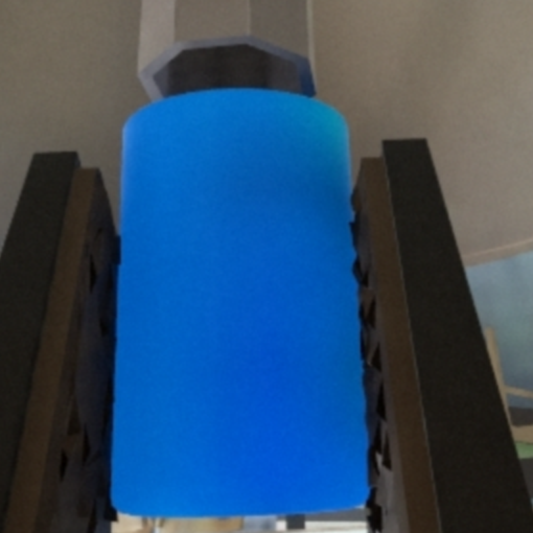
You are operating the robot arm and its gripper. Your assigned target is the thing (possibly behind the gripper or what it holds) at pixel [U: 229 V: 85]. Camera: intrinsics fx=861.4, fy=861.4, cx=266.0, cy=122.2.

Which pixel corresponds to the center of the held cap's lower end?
[235, 132]

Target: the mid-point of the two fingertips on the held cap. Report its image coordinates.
[237, 239]

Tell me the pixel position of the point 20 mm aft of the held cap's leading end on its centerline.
[238, 320]

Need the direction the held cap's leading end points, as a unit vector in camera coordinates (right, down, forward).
[-0.03, -0.93, 0.36]

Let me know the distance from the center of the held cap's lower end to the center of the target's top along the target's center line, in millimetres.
3

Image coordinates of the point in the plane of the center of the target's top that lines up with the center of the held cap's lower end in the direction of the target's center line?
[235, 107]

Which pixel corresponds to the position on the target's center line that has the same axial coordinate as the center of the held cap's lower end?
[229, 110]

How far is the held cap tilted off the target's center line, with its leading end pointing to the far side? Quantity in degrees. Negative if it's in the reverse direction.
-7

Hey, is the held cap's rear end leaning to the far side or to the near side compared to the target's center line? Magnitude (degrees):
7 degrees to the far side

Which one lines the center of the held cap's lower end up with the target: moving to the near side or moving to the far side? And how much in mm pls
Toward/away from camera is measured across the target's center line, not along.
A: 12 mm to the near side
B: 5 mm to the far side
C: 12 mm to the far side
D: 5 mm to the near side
D

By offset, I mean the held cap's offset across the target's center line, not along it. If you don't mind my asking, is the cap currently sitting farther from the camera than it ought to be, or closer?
farther

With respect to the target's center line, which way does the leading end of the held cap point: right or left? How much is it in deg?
1 degree left

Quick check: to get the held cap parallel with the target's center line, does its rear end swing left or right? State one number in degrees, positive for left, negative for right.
1
